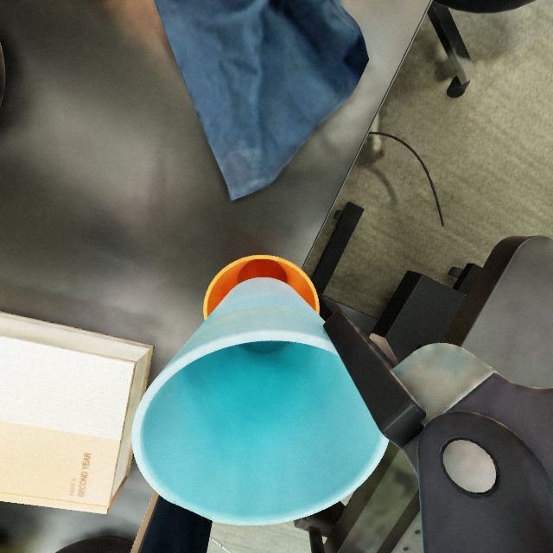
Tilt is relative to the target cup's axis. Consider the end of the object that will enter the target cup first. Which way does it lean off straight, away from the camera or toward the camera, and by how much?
Toward the camera, 4°

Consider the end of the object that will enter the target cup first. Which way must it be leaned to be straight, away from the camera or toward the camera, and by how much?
Away from the camera, 4°

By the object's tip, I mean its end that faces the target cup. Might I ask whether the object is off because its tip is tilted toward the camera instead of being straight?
Yes
